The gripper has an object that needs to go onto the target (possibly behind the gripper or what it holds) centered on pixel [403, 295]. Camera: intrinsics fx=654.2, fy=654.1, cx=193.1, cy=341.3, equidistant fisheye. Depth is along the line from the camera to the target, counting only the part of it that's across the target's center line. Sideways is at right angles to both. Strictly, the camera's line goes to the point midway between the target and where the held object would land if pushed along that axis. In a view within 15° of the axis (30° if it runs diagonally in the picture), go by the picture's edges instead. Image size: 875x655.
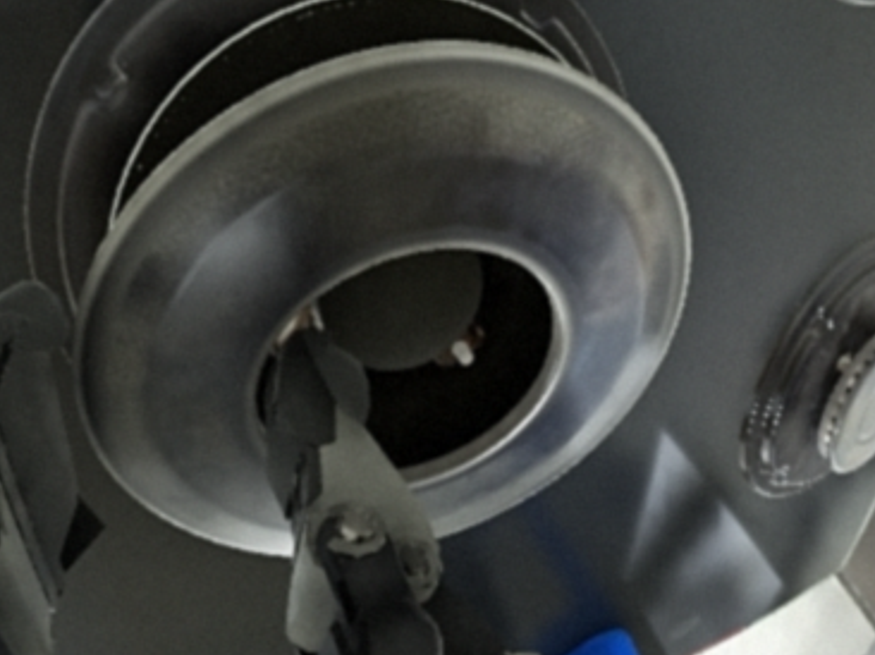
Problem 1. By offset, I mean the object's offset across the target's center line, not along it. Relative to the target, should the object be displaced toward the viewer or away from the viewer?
Toward the viewer
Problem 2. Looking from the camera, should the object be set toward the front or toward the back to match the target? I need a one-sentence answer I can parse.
It should be set toward the front.
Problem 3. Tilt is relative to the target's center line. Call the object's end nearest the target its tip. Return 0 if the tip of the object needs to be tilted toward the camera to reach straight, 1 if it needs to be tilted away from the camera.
1
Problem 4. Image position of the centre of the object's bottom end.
(410, 372)
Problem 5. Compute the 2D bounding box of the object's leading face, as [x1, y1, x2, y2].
[71, 39, 683, 550]
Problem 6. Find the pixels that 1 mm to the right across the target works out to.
4.3
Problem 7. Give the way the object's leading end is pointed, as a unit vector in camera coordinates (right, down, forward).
[-0.05, -0.65, 0.76]
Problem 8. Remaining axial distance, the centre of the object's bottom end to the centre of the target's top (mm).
20.3 mm
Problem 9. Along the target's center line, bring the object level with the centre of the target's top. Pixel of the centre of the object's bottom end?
(384, 326)
